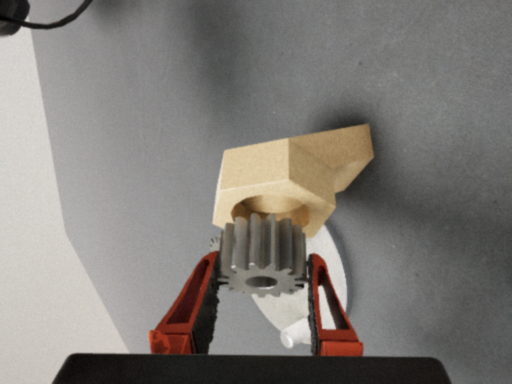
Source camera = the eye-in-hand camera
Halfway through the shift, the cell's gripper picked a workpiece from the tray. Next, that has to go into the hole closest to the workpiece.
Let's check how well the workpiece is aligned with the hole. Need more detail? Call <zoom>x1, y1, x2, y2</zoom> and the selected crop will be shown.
<zoom>140, 130, 340, 330</zoom>
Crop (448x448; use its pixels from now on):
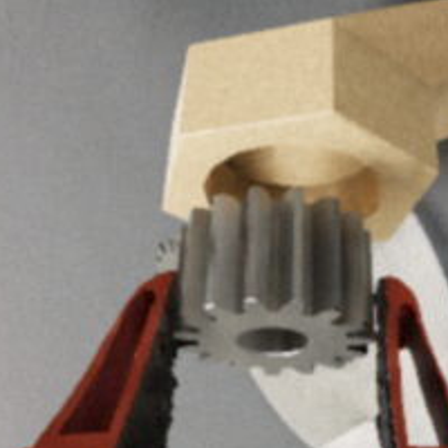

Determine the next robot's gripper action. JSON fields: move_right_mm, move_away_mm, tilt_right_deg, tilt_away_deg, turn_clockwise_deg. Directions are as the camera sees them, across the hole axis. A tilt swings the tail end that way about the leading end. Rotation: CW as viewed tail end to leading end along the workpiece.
{"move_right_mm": 3.9, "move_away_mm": 4.4, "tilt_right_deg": 0, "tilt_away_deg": 1, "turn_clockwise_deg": 0}
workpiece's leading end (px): (275, 234)
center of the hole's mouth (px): (293, 194)
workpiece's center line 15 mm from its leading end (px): (274, 296)
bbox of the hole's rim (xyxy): [203, 144, 385, 235]
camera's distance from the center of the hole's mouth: 19.8 cm
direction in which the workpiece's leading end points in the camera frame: [0.04, -0.82, 0.57]
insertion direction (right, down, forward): [0.04, -0.83, 0.56]
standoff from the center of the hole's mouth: 13.3 mm
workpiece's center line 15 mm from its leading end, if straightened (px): (273, 296)
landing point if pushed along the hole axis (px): (277, 184)
